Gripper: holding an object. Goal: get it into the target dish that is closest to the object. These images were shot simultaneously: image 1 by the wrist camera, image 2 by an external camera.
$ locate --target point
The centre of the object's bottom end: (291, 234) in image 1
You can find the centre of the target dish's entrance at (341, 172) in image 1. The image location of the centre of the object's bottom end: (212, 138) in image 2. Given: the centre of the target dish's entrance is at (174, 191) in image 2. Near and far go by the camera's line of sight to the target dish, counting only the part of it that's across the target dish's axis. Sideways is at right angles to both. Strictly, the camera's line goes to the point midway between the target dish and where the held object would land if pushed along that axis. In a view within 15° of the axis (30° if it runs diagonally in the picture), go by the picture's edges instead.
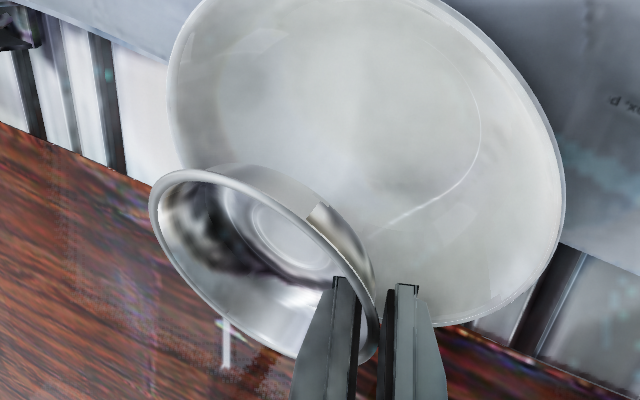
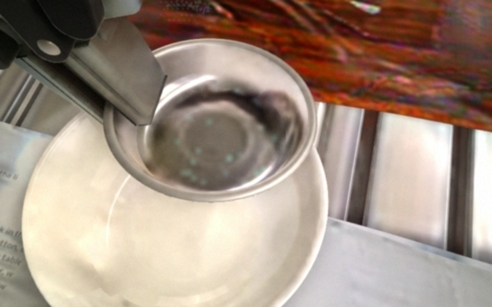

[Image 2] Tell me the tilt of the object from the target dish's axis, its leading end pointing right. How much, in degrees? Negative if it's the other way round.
-7
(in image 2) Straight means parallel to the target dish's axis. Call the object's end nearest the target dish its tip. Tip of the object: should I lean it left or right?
Right.
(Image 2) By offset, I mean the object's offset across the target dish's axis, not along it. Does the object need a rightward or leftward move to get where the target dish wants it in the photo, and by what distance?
Leftward, 16.9 mm
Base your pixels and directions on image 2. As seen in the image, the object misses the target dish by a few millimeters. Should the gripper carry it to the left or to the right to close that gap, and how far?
To the left, 16.9 mm
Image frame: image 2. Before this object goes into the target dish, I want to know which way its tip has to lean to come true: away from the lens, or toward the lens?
Away from the lens
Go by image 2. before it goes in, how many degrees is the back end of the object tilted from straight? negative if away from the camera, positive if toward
-6°
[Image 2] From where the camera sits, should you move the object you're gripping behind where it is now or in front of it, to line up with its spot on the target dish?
In front
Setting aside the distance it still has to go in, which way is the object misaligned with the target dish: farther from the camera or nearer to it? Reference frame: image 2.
Farther
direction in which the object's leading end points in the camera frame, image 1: [0.52, -0.65, 0.56]
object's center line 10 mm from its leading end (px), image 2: (212, 119)
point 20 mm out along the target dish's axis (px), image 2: (163, 165)
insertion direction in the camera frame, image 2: [0.02, 0.46, 0.89]
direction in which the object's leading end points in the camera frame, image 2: [-0.06, 0.57, 0.82]
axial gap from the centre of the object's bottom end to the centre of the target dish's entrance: 7.2 mm
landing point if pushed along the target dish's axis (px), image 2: (214, 148)
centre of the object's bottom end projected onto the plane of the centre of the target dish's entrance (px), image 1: (305, 217)
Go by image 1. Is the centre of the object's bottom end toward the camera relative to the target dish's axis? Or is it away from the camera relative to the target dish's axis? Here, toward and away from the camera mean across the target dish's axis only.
away
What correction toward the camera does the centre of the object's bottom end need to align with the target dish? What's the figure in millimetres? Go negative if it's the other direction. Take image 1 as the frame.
+20.5
